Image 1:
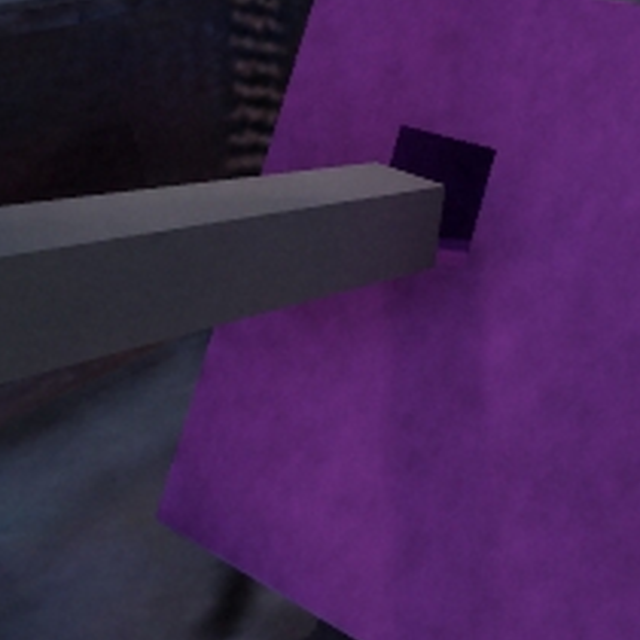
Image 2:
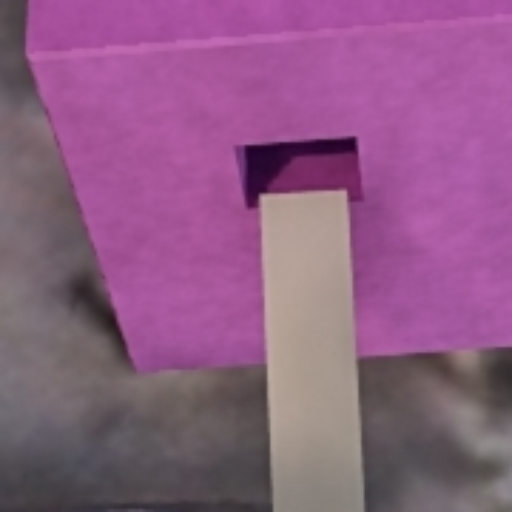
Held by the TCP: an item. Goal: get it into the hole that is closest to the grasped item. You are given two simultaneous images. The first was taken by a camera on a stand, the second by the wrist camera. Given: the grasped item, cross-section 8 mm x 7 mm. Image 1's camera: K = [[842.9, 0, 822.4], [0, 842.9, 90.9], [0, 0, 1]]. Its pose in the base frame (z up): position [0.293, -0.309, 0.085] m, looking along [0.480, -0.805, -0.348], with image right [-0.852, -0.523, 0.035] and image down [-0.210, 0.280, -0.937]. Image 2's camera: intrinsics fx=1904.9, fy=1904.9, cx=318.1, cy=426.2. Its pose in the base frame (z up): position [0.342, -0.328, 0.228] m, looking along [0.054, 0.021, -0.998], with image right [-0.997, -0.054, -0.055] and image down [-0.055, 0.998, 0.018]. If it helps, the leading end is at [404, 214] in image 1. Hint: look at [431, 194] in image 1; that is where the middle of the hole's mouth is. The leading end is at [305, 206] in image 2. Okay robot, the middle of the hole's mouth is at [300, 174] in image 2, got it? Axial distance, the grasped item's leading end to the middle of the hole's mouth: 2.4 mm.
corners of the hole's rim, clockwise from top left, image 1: [401, 124], [496, 149], [463, 268], [368, 236]
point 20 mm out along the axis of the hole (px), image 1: [192, 172]
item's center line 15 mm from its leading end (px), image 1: [216, 249]
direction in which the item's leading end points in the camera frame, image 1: [0.39, -0.03, 0.92]
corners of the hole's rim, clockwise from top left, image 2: [233, 146], [356, 136], [363, 200], [246, 209]
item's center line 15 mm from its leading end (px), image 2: [312, 359]
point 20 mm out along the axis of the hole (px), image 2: [306, 360]
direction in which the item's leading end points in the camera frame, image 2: [-0.05, -0.96, 0.27]
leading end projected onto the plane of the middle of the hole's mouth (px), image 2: [304, 185]
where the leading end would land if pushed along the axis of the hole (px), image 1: [427, 215]
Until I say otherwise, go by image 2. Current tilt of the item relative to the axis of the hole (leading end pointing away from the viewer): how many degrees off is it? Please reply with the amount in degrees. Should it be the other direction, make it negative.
-12
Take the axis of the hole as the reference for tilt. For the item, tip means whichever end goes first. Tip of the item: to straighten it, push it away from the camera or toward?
Away
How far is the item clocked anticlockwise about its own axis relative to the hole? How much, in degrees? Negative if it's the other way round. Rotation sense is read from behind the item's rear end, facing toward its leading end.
-2
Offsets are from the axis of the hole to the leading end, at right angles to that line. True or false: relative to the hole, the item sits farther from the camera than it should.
True
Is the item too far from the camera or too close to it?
Too far from the camera, by 1.8 mm.
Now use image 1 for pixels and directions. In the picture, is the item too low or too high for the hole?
It's too low in the picture.
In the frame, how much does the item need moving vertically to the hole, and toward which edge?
1.9 mm, toward the top edge
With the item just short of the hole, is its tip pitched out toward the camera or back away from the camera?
Out toward the camera
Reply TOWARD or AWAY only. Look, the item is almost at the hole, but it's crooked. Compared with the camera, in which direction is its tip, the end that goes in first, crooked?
TOWARD
